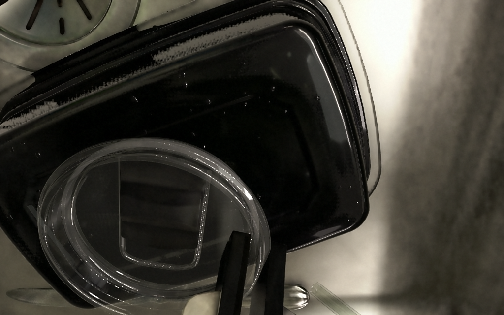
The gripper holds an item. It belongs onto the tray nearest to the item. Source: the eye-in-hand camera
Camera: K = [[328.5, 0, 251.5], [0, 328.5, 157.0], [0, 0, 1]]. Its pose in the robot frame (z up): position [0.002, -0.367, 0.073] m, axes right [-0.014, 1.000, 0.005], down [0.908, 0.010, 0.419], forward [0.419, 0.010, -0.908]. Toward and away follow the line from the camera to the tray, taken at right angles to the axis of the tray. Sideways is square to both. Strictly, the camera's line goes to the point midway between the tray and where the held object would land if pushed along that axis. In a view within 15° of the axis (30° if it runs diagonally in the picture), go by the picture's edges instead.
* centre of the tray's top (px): (171, 197)
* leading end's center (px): (164, 221)
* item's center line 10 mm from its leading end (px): (158, 237)
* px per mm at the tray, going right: 2.1
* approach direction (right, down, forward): [0.00, -0.42, 0.91]
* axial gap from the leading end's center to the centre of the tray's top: 0.0189 m
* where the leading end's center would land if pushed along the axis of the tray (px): (174, 198)
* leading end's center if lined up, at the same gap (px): (161, 221)
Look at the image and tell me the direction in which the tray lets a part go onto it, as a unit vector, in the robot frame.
[0.00, 0.00, -1.00]
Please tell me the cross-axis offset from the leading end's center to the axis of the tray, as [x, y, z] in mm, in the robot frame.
[-0.3, -1.3, 0.0]
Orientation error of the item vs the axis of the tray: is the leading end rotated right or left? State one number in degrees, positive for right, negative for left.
+1
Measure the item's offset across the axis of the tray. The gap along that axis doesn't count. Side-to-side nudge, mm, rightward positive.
-1.3 mm
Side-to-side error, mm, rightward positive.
1.3 mm
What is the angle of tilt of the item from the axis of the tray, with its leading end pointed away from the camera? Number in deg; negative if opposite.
-3
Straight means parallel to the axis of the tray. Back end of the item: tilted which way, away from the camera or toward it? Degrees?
Away from the camera, 3°
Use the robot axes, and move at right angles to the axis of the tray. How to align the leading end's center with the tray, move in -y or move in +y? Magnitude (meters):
0.0013 m -y
